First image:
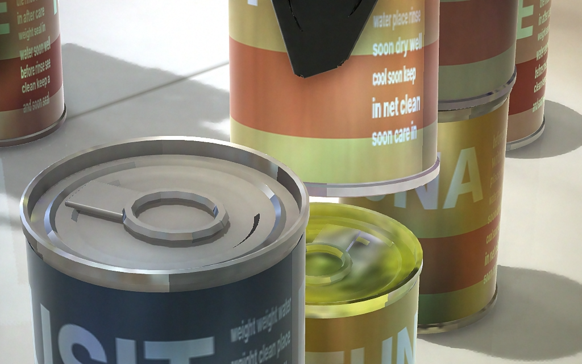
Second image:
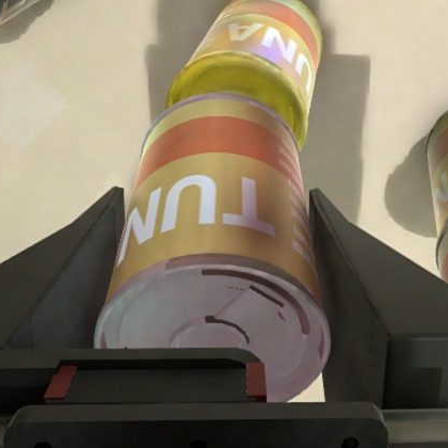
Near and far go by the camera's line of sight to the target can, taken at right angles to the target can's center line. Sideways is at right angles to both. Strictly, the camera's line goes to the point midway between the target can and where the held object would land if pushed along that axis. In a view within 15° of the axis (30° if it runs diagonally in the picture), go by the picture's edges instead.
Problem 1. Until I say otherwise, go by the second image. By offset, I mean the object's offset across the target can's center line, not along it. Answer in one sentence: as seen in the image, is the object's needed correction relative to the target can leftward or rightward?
Its needed correction is leftward.

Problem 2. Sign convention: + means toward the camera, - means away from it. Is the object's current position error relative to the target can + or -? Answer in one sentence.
The error is -.

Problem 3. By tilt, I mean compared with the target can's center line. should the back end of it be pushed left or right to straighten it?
left

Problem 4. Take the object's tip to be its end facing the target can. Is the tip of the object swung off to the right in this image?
No.

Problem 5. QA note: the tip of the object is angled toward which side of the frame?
Left
